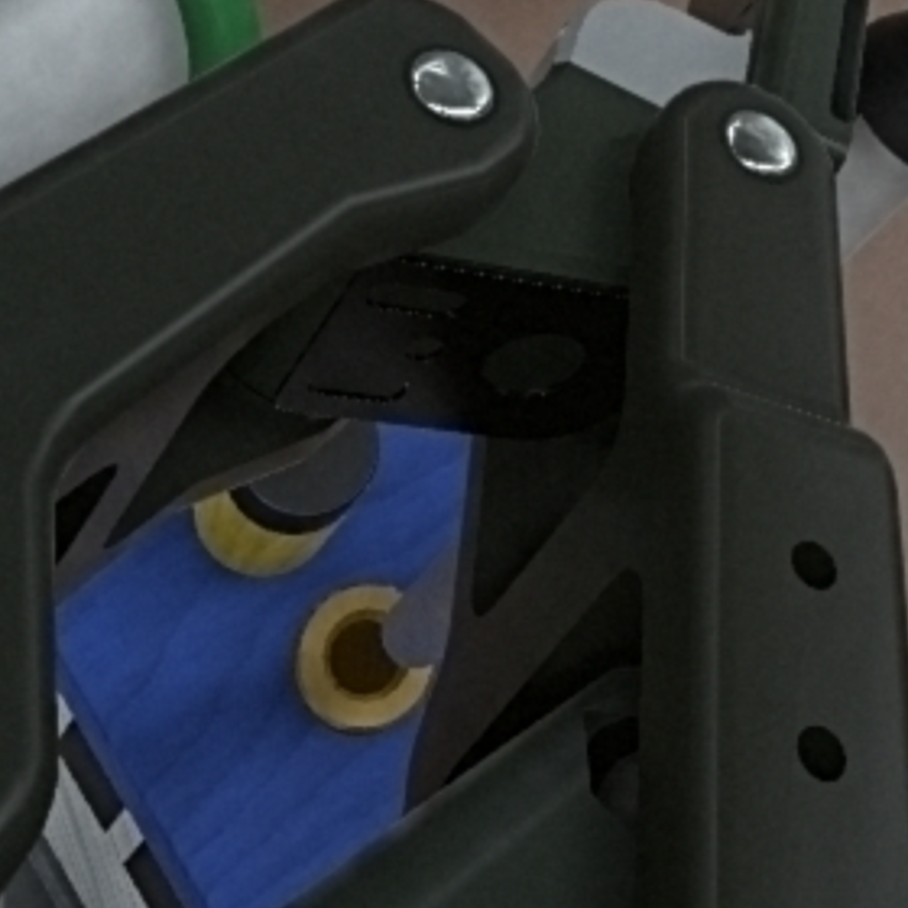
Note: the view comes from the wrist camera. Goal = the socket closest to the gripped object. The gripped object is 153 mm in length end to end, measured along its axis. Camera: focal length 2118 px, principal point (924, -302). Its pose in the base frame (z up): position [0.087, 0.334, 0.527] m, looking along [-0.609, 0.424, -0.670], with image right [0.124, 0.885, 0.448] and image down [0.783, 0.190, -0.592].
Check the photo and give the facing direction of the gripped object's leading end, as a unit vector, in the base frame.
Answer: [0.07, -0.07, -1.00]
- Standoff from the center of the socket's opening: 12.4 mm
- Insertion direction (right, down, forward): [-0.45, 0.59, 0.67]
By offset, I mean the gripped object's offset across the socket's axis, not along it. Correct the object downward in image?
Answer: No
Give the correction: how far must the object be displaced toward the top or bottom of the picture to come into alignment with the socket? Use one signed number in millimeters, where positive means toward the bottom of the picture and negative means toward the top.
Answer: -1.4 mm
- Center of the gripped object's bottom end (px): (409, 638)
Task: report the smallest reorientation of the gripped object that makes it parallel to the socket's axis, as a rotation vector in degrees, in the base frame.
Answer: [4, 4, 0]
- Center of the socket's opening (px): (367, 654)
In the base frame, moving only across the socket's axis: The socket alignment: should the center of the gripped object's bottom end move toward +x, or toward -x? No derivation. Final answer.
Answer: -x
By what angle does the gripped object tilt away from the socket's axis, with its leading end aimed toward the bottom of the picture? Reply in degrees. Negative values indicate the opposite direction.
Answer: +4.3
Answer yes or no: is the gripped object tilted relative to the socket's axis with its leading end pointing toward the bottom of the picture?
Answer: Yes
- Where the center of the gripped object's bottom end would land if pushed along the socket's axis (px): (380, 669)
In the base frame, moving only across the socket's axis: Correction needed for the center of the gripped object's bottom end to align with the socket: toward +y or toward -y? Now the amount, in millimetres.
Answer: -y, 1.6 mm
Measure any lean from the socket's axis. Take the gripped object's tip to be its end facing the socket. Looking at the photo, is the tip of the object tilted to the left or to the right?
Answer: To the left.
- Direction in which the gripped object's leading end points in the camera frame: [-0.50, 0.63, 0.60]
